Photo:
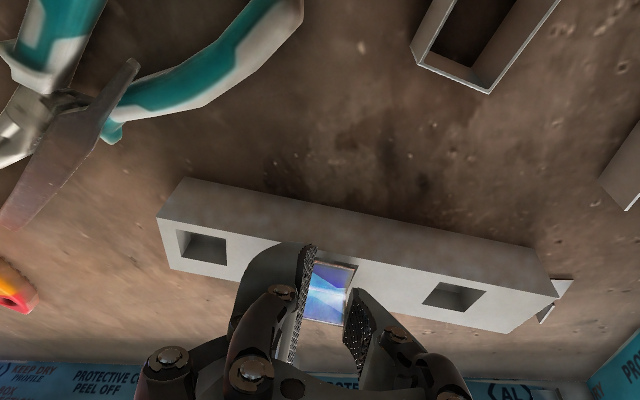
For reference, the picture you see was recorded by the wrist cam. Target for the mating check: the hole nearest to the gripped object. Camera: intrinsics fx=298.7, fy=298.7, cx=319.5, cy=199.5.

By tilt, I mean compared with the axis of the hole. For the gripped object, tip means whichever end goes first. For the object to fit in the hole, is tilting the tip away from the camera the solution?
No
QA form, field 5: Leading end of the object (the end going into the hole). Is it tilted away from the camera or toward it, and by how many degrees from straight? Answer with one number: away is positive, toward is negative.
13°
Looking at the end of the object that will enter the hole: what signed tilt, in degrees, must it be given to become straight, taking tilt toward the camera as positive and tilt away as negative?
13°
